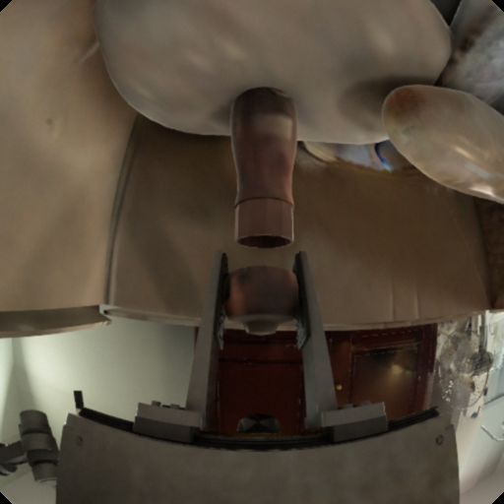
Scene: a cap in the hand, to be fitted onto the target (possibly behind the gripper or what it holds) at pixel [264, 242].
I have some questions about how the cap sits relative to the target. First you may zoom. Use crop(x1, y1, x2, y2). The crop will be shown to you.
crop(180, 210, 340, 370)
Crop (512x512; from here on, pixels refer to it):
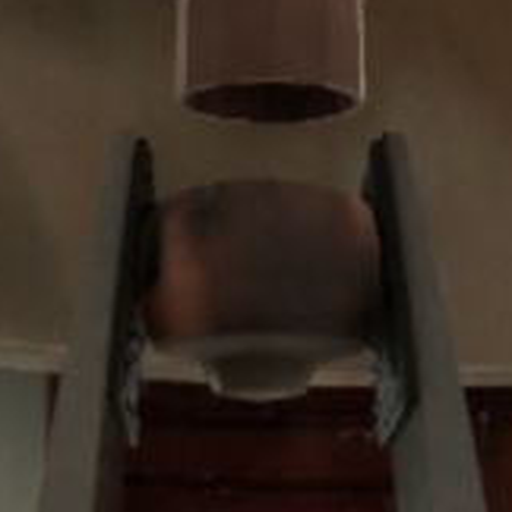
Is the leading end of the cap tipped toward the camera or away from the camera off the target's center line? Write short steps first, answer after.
If it were straight, the cap would be seen about 85° from end-on
It's seen about 71° from end-on
Its rear end leans 85 - 71 = 14° toward the camera, so its leading end points away from the camera
Answer: Away
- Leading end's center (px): (260, 220)
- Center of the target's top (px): (270, 104)
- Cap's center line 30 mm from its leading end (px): (259, 390)
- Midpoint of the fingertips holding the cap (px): (258, 174)
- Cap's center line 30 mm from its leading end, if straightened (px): (258, 390)
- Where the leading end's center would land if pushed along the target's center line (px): (262, 101)
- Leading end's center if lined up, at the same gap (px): (269, 221)
